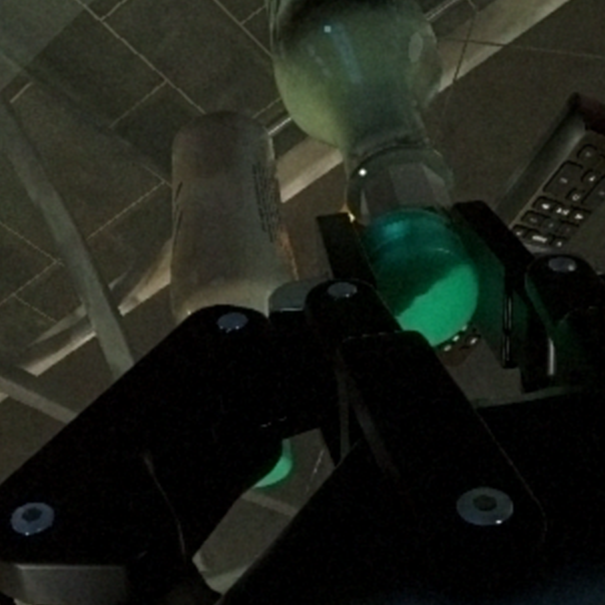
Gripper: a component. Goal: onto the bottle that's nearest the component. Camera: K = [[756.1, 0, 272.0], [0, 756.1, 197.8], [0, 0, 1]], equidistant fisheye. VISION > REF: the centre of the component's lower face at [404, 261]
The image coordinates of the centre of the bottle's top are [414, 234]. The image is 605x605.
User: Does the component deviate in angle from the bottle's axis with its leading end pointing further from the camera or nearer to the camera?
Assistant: further
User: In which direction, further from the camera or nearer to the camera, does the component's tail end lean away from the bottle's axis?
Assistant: nearer
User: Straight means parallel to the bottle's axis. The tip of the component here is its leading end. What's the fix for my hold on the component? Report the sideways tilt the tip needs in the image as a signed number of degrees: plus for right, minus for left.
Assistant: 4°
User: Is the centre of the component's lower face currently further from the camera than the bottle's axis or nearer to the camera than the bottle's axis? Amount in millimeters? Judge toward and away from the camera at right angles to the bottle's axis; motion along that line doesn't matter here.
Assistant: further, 0.3 mm
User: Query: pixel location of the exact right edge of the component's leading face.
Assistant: [459, 241]
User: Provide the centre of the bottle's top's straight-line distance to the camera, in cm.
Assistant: 17.1 cm
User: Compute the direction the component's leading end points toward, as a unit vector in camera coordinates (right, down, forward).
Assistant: [-0.05, -0.40, 0.92]
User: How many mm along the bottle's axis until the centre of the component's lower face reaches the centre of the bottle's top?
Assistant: 6.5 mm
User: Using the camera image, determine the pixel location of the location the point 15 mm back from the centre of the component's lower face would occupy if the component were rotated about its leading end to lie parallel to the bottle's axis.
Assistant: [420, 313]
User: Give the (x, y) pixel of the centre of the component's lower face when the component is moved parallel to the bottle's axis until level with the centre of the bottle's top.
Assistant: [398, 240]
